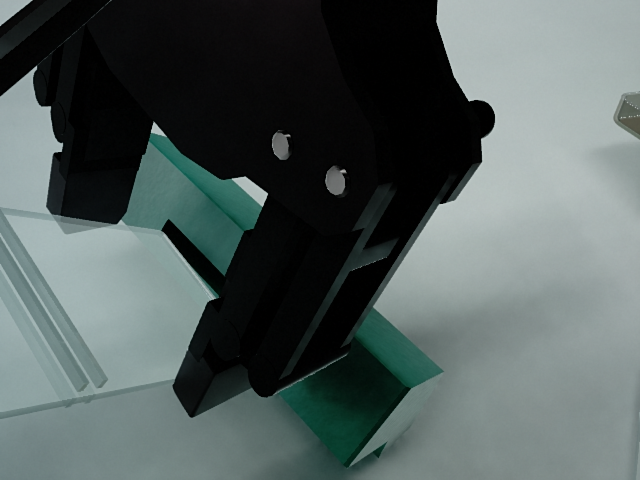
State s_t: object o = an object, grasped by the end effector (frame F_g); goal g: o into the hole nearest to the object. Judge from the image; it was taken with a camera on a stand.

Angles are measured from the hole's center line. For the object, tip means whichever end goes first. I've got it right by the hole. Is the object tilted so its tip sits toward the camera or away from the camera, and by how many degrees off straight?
Tip away from the camera, 3°
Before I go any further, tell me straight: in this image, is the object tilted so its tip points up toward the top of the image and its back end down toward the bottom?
No
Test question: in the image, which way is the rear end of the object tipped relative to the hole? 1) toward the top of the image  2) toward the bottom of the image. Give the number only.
1
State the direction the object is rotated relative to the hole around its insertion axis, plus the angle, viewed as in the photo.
clockwise, 5°
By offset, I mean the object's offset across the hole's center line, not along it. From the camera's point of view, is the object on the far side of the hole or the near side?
The near side
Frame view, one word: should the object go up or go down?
up
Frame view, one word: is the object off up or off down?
down
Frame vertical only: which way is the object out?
Toward the bottom
